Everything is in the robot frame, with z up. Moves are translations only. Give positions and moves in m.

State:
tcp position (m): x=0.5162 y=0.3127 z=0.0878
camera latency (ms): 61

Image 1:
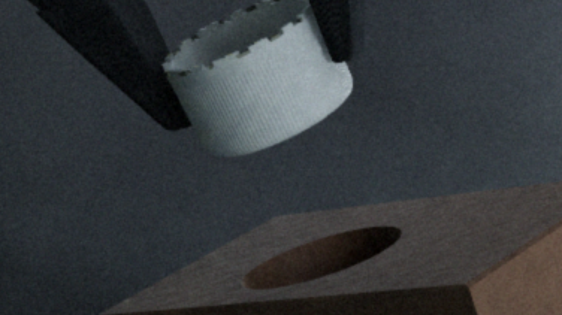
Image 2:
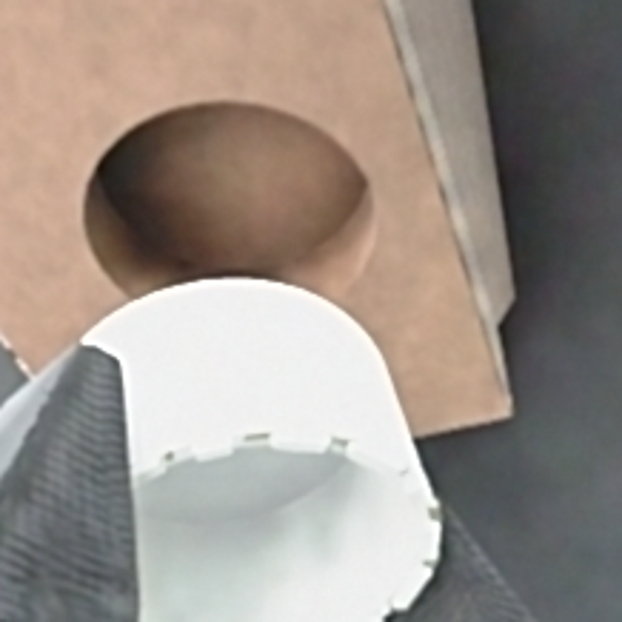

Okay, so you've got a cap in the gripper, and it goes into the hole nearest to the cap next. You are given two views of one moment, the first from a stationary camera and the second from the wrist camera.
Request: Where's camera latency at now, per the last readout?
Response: 61 ms
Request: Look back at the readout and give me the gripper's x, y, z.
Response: x=0.5162 y=0.3127 z=0.0878
